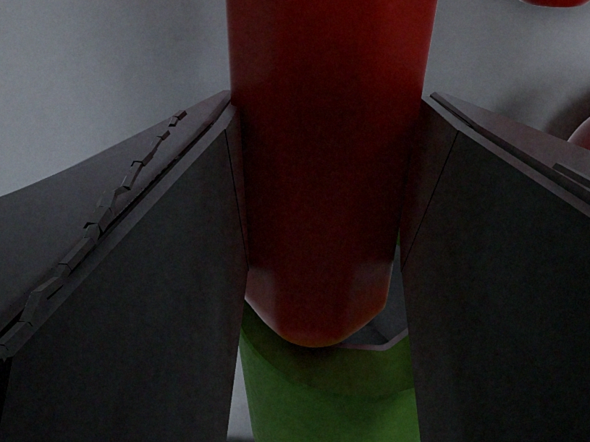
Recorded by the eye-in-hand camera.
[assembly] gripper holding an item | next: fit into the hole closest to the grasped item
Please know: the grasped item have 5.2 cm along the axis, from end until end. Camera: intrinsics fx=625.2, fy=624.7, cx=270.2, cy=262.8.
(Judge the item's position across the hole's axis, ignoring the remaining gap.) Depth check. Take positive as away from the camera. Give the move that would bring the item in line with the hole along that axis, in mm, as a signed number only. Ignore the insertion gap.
+5
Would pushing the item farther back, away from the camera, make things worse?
No
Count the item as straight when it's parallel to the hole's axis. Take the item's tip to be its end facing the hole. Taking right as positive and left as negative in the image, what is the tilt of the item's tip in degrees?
-2°
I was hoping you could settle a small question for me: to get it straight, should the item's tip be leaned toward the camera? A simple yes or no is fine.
No
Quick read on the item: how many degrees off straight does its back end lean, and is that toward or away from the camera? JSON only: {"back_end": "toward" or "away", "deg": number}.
{"back_end": "away", "deg": 6}
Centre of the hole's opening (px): (355, 287)
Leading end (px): (313, 315)
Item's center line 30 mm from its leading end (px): (324, 103)
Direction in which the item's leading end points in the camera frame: [0.01, 0.73, 0.68]
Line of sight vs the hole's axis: 39°
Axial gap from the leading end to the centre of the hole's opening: 0.001 m
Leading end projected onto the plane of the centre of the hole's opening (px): (313, 317)
